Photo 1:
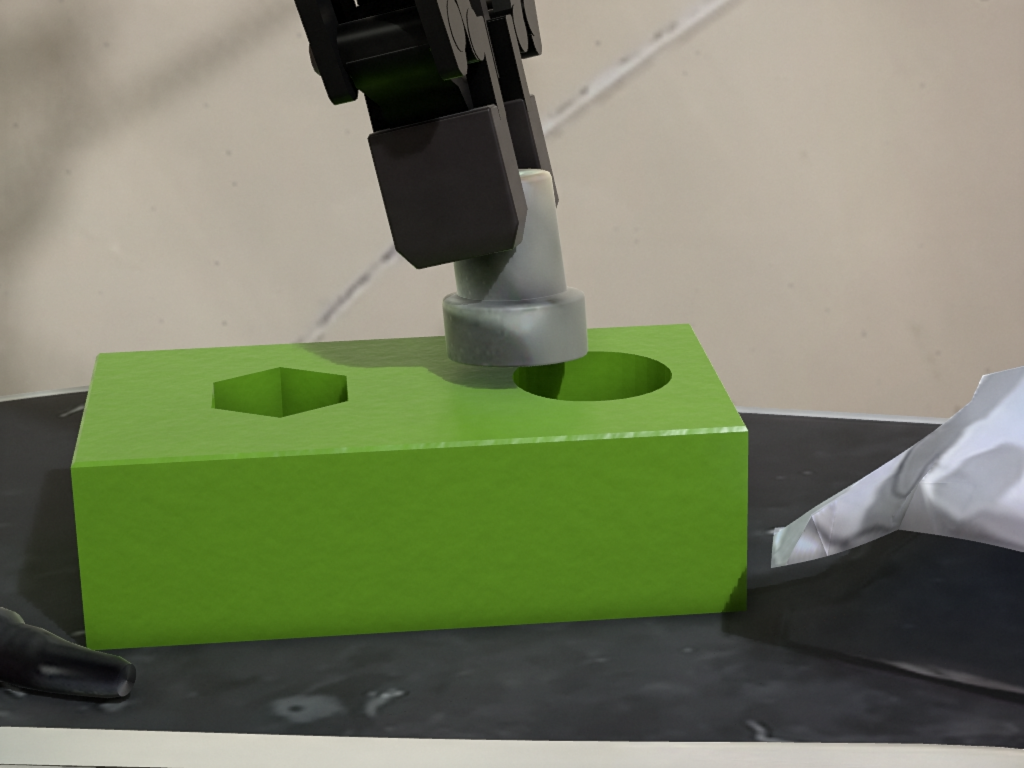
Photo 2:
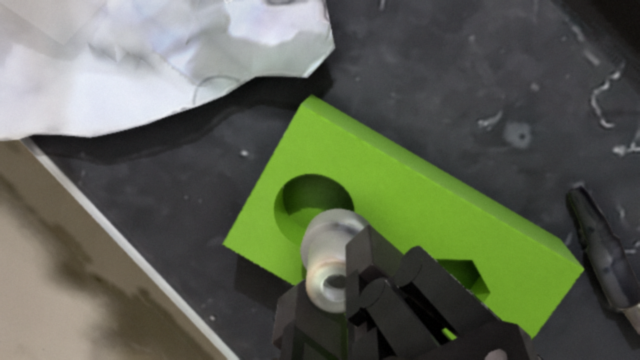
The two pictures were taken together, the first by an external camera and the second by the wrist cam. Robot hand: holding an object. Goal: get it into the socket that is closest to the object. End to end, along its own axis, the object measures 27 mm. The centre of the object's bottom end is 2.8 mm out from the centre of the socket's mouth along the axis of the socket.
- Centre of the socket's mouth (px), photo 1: (592, 375)
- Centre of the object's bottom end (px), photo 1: (517, 355)
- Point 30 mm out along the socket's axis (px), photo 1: (589, 173)
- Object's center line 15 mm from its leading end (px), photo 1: (513, 252)
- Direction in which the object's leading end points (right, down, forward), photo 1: [0.04, 0.98, 0.18]
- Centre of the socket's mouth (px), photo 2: (313, 212)
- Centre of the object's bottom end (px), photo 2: (341, 241)
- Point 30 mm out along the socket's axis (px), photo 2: (300, 247)
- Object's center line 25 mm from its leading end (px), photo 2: (326, 285)
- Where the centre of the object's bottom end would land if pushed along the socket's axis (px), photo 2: (341, 237)
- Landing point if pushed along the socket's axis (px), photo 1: (517, 373)

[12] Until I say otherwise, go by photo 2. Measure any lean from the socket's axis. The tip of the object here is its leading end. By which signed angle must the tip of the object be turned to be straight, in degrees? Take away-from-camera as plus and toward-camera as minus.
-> +8°

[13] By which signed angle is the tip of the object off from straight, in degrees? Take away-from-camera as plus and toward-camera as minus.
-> -8°

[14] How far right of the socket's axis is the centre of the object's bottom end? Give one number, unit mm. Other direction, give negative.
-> 9.7

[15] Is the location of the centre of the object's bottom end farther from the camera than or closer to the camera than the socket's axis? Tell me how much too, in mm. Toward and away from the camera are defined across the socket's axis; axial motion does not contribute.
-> Farther, 4.8 mm

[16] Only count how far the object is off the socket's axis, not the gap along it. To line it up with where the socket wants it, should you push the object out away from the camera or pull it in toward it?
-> Pull in
